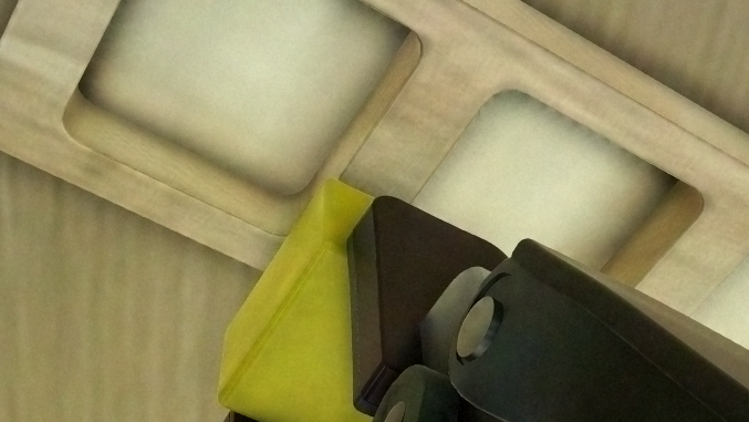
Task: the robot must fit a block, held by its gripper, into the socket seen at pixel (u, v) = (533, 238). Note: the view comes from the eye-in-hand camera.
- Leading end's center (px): (367, 298)
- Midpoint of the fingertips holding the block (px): (355, 334)
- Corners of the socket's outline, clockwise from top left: (503, 79), (714, 199), (559, 370), (359, 275)
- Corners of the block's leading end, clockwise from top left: (327, 171), (516, 264), (401, 407), (223, 330)
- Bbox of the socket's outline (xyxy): [359, 79, 714, 370]
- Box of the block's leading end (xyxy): [223, 171, 516, 407]
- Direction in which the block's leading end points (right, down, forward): [-0.02, -0.61, 0.79]
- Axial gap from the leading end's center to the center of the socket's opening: 13.2 mm
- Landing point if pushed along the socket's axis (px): (366, 246)
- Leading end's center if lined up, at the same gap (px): (544, 289)

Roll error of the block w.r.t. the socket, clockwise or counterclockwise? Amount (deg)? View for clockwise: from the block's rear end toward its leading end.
Counterclockwise, 1°
